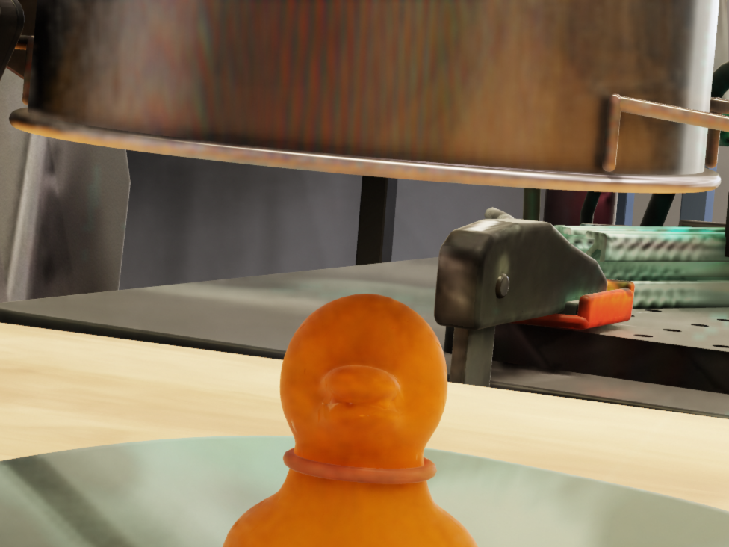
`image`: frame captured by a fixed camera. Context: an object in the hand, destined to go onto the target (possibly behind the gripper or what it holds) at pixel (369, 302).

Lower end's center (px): [364, 156]
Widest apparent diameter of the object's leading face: 712 px
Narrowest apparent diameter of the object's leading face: 35 px
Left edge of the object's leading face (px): [9, 126]
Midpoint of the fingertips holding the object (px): [81, 84]
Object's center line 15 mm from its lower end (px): [373, 46]
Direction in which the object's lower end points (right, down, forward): [-0.09, 0.99, 0.09]
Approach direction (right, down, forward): [-0.08, 0.99, 0.09]
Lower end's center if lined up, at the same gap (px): [381, 155]
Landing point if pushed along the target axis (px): [352, 306]
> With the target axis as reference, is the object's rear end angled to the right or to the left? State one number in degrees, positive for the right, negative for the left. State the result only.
0
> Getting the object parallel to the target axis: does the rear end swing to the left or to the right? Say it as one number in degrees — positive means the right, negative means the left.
0
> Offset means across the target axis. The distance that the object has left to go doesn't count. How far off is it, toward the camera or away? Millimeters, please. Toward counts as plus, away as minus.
+7 mm
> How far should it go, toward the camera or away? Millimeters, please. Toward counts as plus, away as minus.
-7 mm
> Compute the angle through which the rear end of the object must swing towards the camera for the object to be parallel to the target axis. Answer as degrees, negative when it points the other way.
0
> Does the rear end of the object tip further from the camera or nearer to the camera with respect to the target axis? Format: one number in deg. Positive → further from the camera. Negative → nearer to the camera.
0
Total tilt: 0 degrees
